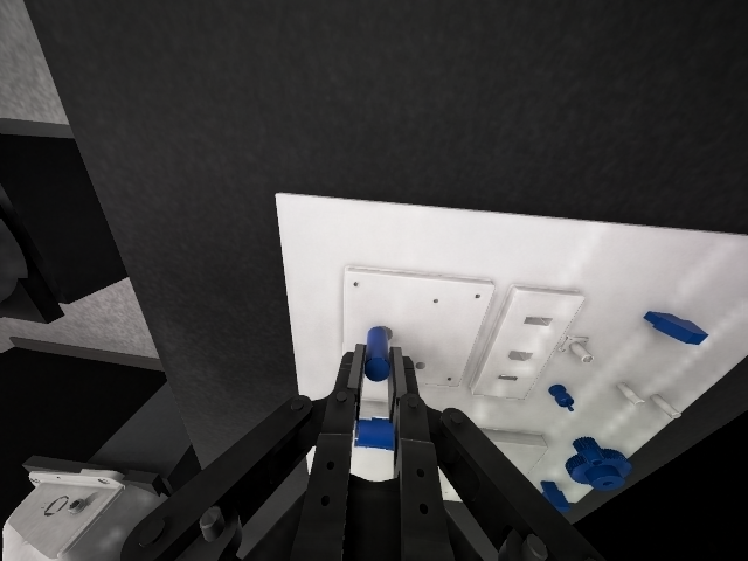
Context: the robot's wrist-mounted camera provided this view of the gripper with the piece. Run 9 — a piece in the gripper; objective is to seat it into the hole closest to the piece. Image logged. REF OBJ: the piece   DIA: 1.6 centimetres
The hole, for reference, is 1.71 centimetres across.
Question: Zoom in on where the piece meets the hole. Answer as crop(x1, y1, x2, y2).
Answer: crop(320, 290, 450, 420)
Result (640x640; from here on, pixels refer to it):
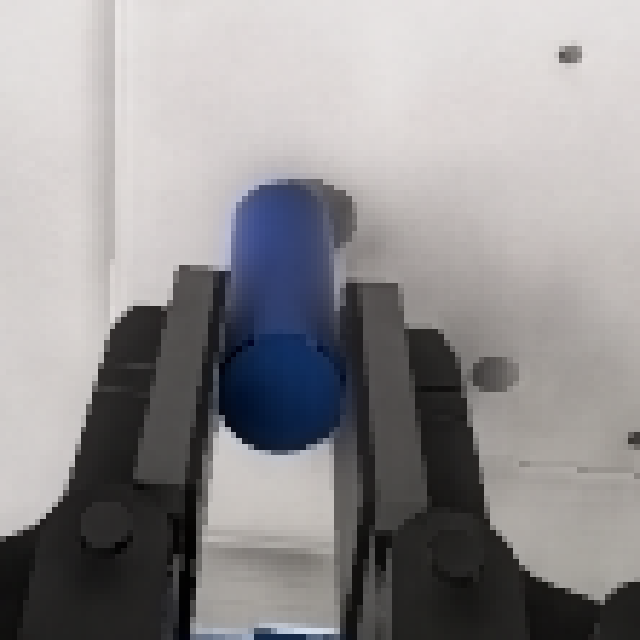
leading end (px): (281, 227)
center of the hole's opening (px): (305, 219)
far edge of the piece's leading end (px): (279, 273)
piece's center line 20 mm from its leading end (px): (281, 283)
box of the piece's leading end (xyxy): [231, 180, 330, 273]
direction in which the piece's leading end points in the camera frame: [0.01, -0.18, 0.98]
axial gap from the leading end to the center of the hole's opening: 6.4 mm
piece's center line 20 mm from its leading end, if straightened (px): (274, 319)
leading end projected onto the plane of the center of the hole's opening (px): (282, 200)
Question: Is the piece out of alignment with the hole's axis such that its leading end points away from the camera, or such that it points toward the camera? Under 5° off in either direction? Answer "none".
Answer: away
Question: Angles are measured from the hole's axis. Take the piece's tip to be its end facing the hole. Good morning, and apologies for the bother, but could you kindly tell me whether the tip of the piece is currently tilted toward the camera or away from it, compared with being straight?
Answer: Away
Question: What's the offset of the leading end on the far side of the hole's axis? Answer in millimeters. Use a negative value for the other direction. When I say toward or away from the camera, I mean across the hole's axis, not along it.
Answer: -3.7
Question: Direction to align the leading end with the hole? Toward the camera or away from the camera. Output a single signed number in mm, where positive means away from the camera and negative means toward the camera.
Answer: 3.7
